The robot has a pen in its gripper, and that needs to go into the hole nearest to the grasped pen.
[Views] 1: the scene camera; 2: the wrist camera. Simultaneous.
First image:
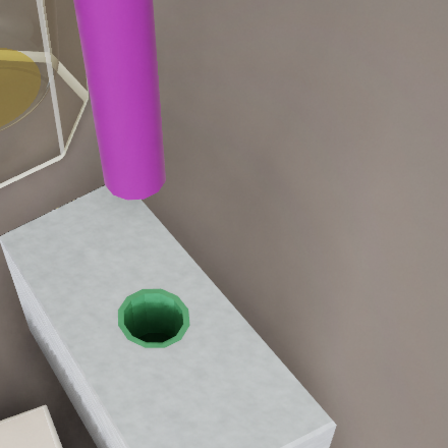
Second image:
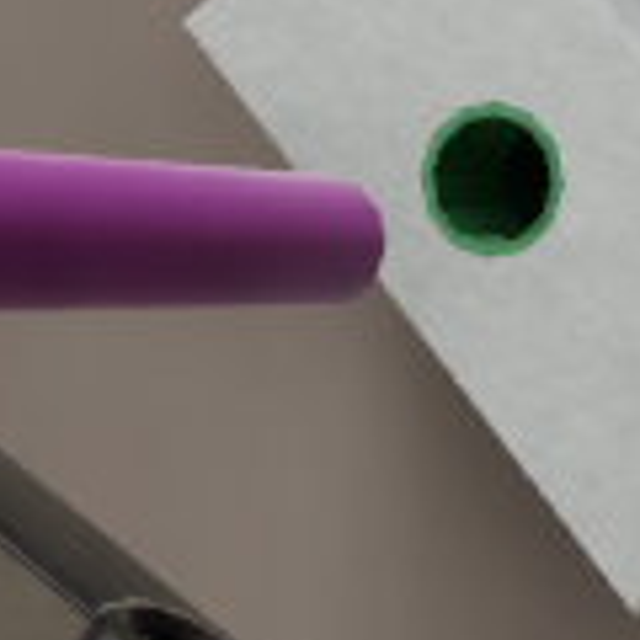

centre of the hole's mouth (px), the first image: [153, 317]
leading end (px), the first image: [134, 177]
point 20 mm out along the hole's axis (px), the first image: [146, 246]
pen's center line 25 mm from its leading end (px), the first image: [117, 37]
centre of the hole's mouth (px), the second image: [491, 179]
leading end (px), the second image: [327, 241]
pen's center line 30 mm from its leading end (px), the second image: [85, 234]
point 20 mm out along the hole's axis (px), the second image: [373, 176]
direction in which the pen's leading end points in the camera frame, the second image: [0.48, 0.13, 0.87]
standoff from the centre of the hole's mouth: 30.4 mm
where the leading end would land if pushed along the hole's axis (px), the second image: [513, 237]
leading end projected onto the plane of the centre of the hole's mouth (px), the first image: [146, 294]

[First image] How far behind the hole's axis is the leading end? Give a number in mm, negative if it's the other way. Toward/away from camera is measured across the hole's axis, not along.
4.6

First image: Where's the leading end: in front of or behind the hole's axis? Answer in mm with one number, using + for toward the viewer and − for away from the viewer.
-4.6

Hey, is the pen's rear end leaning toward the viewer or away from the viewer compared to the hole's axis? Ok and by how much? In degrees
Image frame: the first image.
toward, 1°

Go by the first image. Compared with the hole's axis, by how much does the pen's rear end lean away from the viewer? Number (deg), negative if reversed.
-1

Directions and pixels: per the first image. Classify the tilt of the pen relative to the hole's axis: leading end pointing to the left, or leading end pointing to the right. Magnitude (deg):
right, 1°

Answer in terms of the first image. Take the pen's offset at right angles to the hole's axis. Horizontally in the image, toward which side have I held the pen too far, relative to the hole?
The left.

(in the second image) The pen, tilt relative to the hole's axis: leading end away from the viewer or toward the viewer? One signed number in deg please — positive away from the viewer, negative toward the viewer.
0

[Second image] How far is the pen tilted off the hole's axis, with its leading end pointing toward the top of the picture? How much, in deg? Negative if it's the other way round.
-1

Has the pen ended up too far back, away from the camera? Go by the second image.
No

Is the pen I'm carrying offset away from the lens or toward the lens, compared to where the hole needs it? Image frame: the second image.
It's offset toward the lens.
